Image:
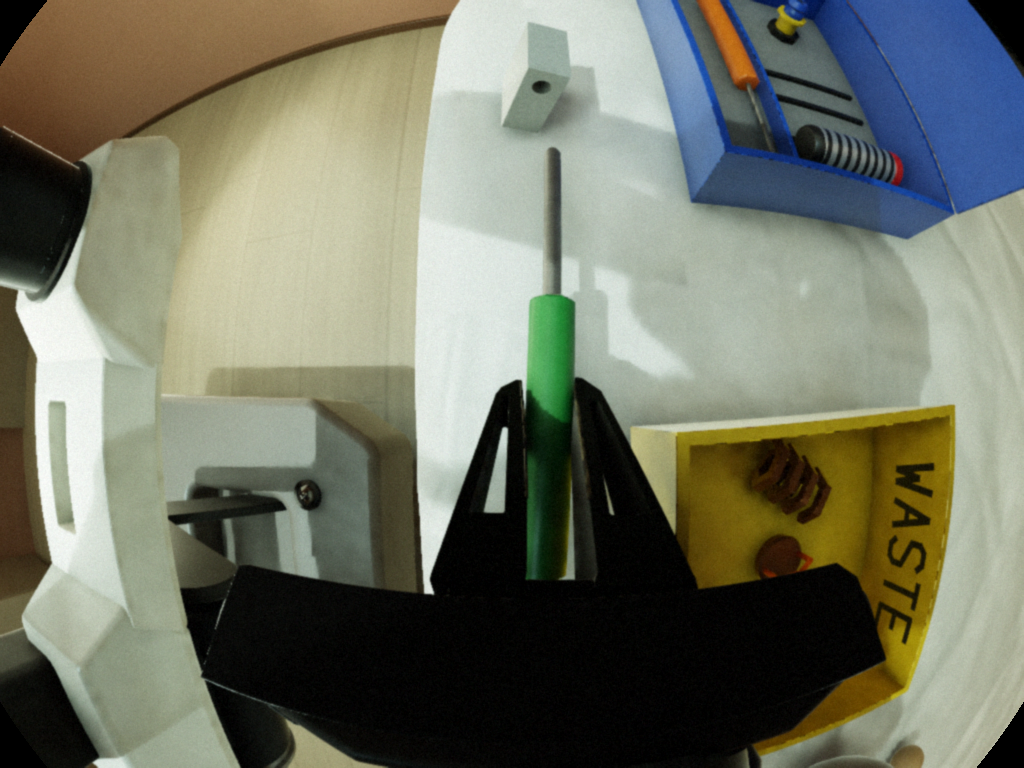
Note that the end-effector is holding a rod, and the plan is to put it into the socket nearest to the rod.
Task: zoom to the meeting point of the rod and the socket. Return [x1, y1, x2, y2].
[460, 70, 630, 240]
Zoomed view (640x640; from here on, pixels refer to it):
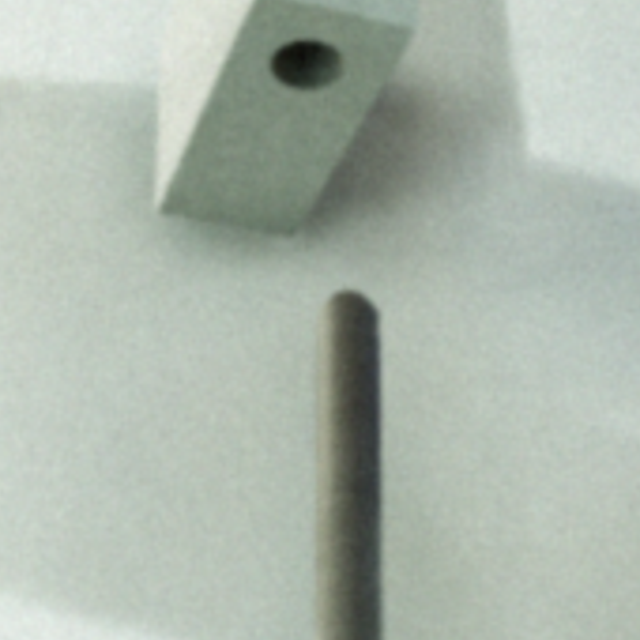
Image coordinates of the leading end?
(348, 301)
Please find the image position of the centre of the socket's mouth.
(307, 65)
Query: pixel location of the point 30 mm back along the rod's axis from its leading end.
(348, 553)
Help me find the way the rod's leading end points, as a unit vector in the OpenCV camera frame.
[0.04, -0.99, 0.13]
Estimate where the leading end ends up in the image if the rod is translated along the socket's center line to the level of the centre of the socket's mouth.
(338, 64)
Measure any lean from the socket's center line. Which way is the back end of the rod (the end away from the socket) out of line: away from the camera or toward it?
Toward it
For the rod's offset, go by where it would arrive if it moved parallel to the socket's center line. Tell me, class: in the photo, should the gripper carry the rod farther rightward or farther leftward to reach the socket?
It should carry it farther leftward.
